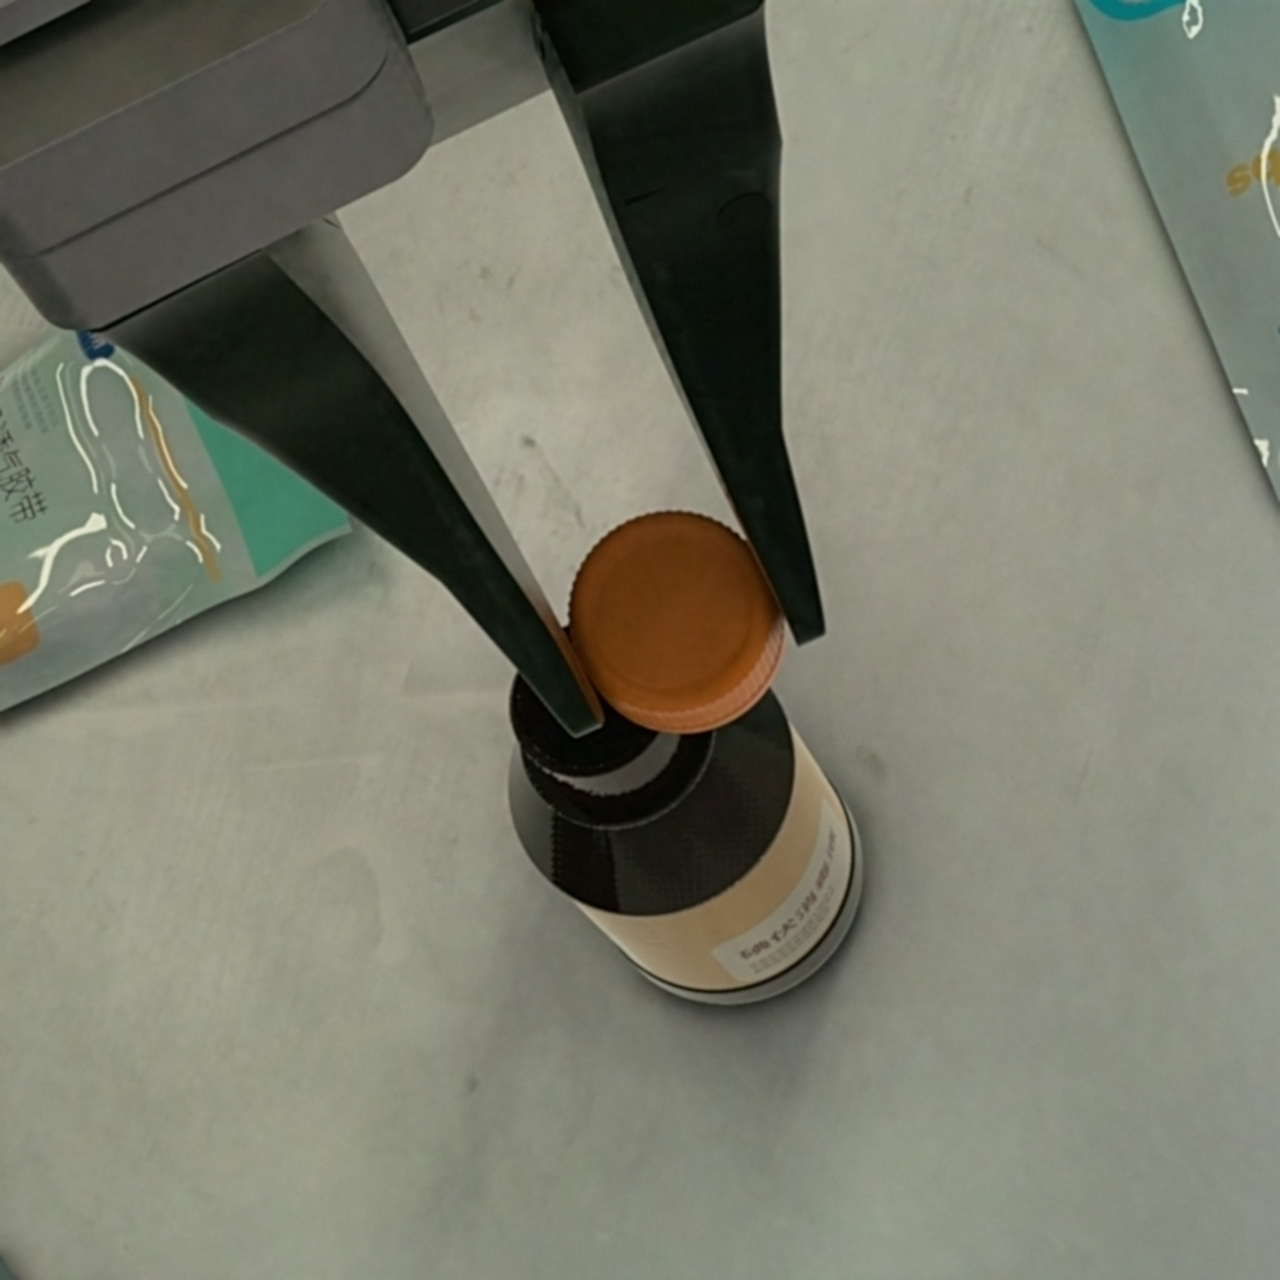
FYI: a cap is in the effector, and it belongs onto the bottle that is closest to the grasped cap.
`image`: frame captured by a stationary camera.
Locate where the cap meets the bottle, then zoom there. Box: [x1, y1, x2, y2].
[290, 330, 950, 990]
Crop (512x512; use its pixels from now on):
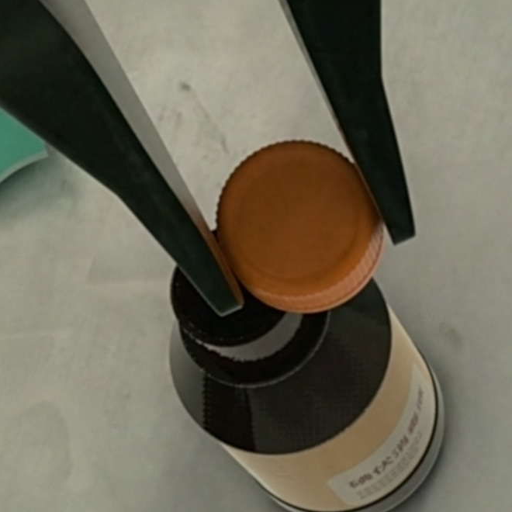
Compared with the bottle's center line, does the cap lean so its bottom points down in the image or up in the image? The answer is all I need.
Up
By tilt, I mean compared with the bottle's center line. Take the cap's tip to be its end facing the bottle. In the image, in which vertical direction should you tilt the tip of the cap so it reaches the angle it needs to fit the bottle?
Down
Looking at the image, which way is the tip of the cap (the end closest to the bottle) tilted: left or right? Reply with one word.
left
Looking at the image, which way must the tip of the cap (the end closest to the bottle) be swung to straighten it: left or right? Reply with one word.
right
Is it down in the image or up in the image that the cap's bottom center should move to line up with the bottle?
Down
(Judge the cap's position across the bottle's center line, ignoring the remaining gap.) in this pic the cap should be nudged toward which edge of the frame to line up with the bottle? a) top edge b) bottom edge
b
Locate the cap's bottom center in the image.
(305, 233)
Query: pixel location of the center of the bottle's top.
(231, 284)
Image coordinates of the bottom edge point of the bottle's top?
(231, 347)
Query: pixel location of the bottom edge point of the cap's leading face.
(307, 312)
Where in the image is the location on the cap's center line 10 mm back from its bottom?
(298, 223)
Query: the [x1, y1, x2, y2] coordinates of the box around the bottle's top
[169, 224, 295, 347]
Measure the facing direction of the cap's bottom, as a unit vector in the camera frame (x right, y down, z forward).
[0.13, 0.18, 0.98]
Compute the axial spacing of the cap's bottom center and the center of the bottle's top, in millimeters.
3.0
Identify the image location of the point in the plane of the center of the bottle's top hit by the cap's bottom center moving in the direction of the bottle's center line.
(309, 239)
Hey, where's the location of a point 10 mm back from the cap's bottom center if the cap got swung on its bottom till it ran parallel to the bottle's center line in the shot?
(292, 214)
